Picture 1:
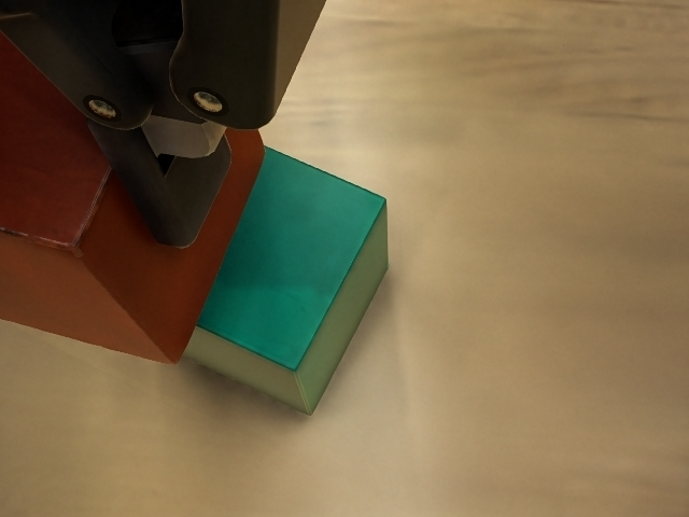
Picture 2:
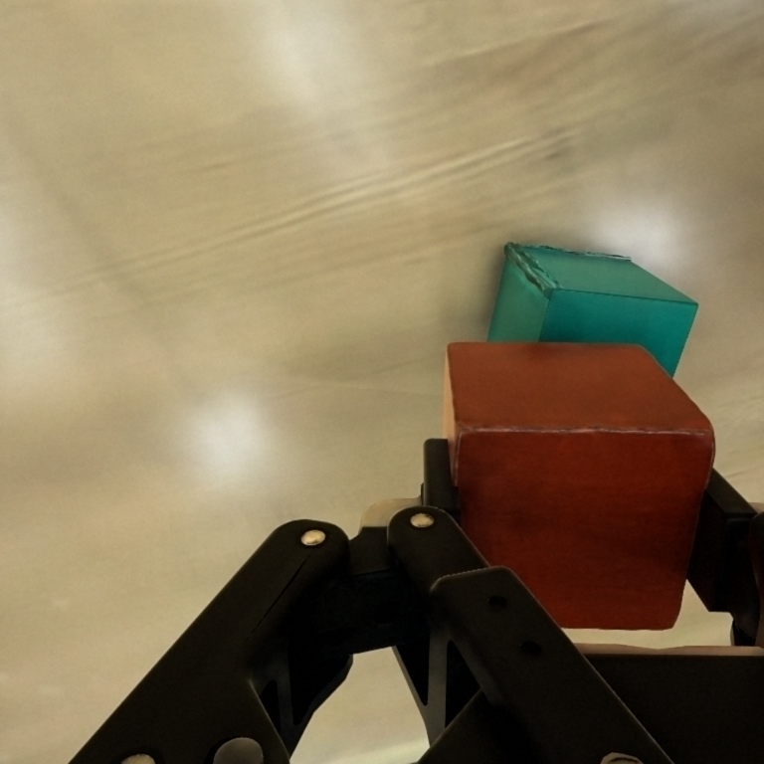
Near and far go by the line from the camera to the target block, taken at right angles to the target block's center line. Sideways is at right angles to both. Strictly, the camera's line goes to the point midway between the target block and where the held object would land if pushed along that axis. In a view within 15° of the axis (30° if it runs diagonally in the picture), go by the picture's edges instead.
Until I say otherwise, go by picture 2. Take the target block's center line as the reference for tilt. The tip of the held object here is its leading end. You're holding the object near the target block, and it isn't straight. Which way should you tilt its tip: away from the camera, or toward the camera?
toward
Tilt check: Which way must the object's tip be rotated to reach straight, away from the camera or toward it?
The tip must be rotated 8° toward the camera.
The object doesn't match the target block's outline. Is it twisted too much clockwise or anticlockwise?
anticlockwise
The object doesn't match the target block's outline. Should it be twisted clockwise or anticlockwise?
clockwise
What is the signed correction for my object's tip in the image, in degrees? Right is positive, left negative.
-5°
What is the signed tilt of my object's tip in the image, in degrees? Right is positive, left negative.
5°
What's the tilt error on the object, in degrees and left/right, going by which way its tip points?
5° right
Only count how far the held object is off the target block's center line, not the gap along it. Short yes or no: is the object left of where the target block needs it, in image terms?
Yes
